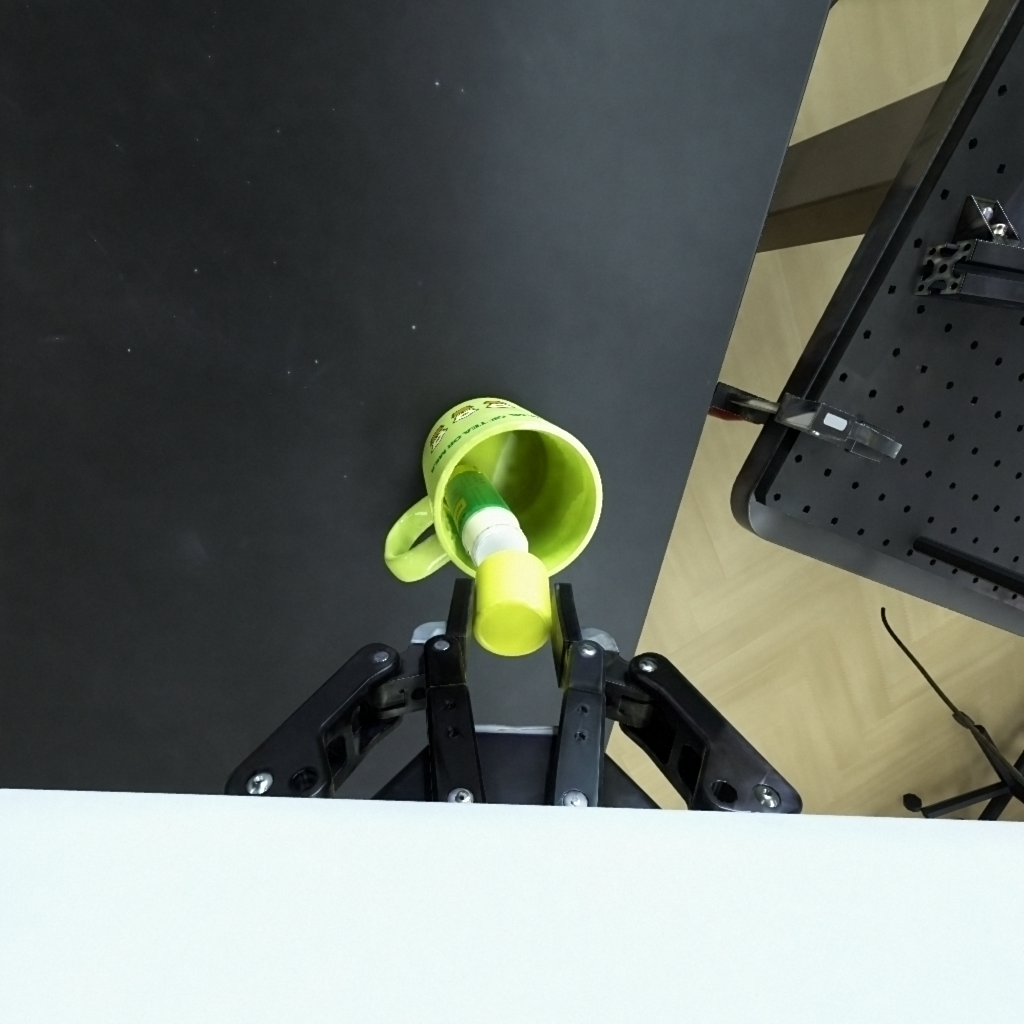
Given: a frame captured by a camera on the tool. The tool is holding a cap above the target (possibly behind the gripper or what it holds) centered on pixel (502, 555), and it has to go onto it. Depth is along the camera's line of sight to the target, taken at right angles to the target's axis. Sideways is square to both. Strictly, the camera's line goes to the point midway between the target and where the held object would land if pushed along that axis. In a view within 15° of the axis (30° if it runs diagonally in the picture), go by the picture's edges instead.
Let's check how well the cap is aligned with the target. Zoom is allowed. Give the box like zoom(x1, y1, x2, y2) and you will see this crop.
zoom(410, 510, 560, 660)
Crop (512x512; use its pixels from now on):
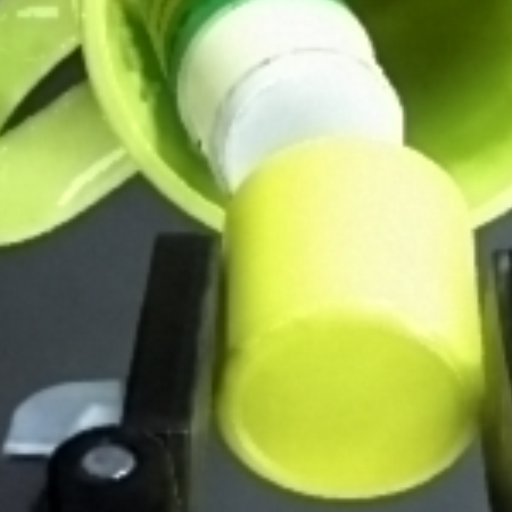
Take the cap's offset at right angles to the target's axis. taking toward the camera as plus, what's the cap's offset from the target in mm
-1.5 mm
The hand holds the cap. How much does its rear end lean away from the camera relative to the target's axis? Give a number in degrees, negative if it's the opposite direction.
7
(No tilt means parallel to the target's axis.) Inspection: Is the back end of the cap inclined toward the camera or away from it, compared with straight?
The back end is inclined 7° away from the camera.
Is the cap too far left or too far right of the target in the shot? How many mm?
Left, 1.0 mm
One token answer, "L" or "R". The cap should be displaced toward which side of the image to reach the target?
R
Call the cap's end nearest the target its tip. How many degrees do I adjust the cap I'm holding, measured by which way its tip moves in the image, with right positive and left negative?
-17°
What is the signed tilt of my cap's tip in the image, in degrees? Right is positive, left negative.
17°
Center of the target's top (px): (315, 154)
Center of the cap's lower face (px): (347, 234)
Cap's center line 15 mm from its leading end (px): (347, 318)
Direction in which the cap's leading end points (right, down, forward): [-0.01, -0.55, 0.84]
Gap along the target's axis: 20.1 mm
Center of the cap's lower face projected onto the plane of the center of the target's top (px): (312, 166)
